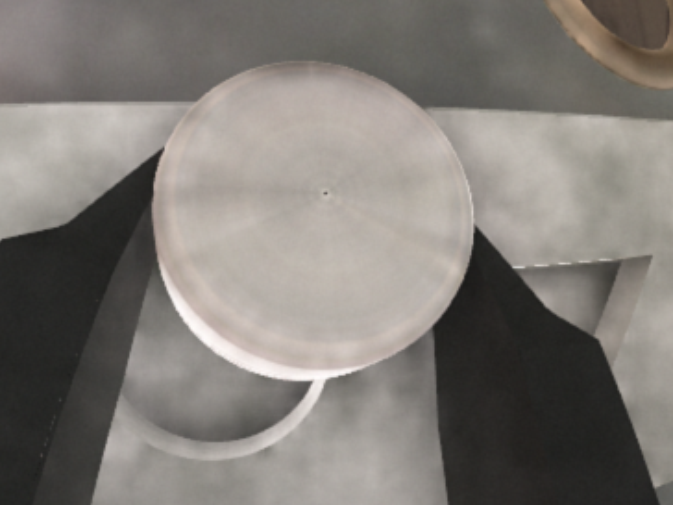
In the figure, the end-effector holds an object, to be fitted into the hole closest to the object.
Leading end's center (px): [299, 239]
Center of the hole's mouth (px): [204, 339]
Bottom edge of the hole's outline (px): [206, 460]
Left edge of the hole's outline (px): [81, 331]
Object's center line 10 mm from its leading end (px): [312, 217]
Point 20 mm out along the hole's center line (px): [189, 354]
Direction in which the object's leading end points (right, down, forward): [-0.21, 0.43, 0.88]
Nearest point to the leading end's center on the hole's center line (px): [197, 346]
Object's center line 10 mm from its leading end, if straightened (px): [305, 232]
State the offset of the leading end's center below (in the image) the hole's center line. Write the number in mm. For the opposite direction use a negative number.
-17
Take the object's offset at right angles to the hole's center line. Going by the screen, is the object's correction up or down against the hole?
The correction is down on the screen.
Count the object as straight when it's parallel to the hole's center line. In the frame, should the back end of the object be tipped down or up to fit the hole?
down
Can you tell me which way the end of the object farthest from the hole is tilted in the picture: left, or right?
Right
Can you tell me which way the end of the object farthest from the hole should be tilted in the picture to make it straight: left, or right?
Left
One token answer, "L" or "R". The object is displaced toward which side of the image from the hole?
R
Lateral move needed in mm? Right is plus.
-15 mm
